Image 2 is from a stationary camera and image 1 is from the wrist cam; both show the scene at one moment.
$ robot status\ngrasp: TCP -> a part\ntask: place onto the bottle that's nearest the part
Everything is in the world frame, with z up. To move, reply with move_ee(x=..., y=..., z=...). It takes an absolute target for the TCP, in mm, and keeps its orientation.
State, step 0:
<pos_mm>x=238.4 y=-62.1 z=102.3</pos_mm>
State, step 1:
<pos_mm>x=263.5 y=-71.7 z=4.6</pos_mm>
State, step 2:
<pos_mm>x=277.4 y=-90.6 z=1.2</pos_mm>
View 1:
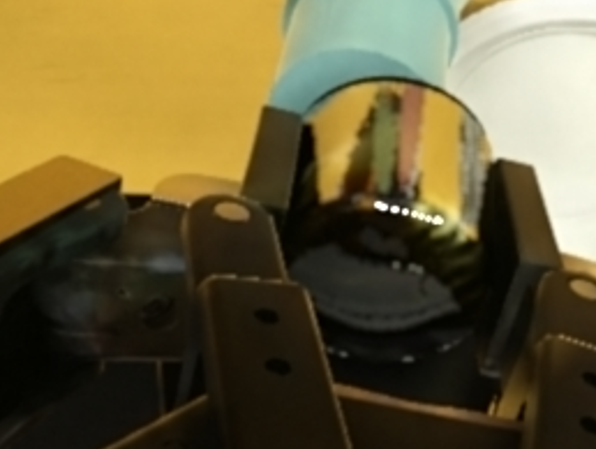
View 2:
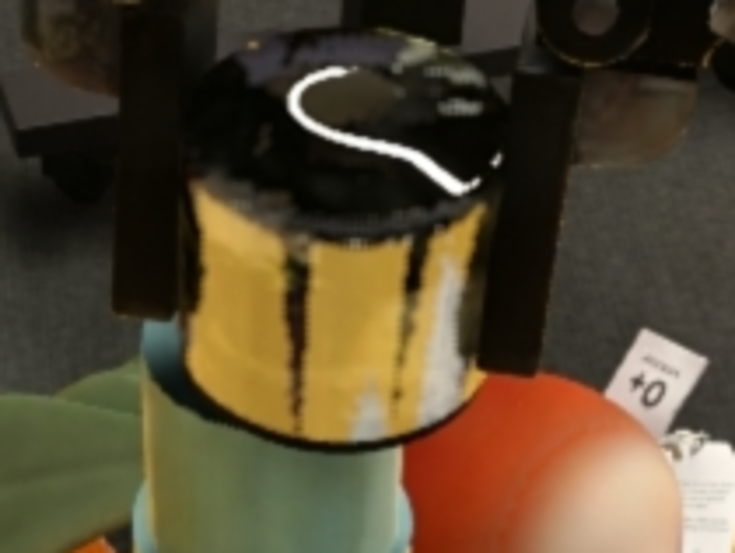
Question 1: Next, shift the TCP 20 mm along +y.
move_ee(x=277.4, y=-70.6, z=1.2)
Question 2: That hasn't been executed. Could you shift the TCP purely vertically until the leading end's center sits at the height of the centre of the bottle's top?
move_ee(x=277.4, y=-90.6, z=-1.5)
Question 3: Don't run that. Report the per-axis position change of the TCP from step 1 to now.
x=13.9 y=-18.9 z=-3.4
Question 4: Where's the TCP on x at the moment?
277.4 mm
